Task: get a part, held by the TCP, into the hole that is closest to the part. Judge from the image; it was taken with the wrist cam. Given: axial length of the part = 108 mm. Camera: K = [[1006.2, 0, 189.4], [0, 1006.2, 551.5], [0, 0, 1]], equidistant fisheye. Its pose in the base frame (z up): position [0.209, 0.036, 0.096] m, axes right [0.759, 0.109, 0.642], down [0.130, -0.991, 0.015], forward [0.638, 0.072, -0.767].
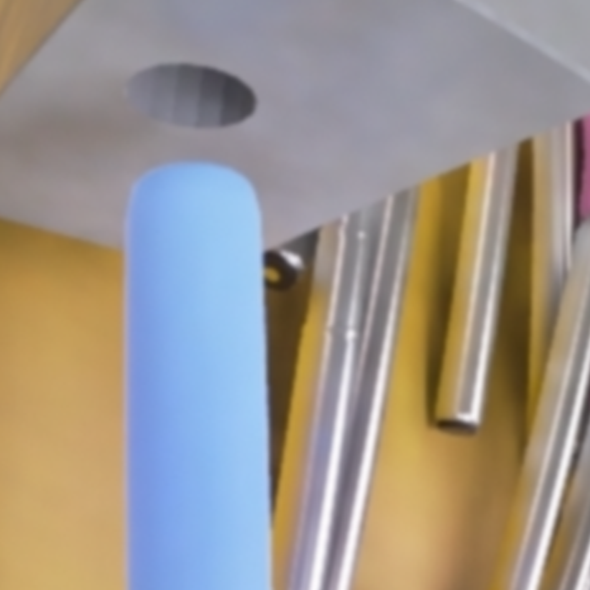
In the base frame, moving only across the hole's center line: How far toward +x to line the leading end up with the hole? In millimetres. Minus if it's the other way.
0

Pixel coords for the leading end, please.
(192,184)

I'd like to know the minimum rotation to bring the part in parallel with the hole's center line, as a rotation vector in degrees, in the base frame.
[4, 0, -6]

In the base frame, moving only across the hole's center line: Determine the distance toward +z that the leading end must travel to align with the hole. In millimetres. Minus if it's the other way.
-3

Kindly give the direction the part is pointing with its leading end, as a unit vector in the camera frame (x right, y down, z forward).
[-0.01, -1.00, 0.07]

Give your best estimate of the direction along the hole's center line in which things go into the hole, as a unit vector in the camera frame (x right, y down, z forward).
[0.11, -0.99, 0.07]

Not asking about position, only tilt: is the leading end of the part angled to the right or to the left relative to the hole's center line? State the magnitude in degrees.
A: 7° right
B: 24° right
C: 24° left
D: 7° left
D

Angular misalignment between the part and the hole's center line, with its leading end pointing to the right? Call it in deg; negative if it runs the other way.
-7

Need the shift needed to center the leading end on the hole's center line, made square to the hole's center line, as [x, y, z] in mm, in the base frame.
[0.4, 0.0, -2.6]

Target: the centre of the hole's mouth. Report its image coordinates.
(190,97)

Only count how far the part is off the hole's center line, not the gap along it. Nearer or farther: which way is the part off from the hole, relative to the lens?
Nearer

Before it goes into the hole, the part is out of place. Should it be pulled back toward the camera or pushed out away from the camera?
Pushed out
